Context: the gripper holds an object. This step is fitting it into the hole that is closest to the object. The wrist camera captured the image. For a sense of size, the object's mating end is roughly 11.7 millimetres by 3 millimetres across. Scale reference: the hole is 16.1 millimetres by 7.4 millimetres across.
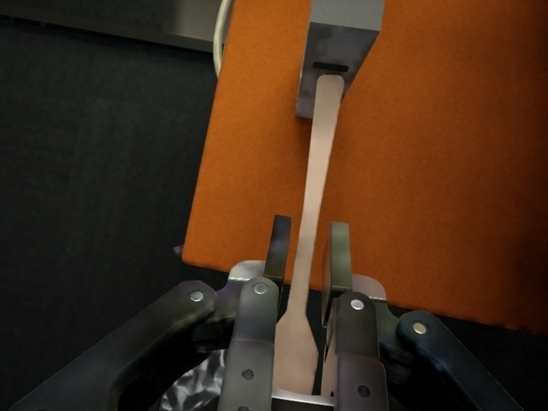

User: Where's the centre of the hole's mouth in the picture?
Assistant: (330, 67)
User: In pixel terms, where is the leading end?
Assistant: (331, 75)
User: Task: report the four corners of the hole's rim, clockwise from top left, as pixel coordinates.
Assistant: (313, 61), (349, 66), (346, 72), (312, 67)
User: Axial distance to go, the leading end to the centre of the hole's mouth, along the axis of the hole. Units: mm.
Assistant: 5.6 mm
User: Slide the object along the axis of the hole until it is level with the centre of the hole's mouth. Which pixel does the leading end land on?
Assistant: (333, 63)
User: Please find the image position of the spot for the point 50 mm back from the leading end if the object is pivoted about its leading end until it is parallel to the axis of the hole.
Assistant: (315, 188)
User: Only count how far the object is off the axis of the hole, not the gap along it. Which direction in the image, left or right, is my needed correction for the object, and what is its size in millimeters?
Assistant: Left, 0.9 mm
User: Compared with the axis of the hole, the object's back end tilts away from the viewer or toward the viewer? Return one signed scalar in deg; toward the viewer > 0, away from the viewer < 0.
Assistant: 1
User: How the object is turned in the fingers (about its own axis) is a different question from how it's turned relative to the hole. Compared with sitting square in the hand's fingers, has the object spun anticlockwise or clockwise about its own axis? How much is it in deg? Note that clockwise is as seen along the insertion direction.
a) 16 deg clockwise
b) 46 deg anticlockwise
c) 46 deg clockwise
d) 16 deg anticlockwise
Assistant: d
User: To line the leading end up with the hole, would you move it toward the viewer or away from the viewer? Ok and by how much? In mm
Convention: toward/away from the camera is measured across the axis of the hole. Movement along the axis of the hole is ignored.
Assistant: Away, 4.4 mm
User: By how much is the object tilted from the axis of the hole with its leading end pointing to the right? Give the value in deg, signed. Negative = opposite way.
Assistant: 1
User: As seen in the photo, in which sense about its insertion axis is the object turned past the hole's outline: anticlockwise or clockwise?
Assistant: anticlockwise
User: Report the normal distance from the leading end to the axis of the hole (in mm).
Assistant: 4.5 mm
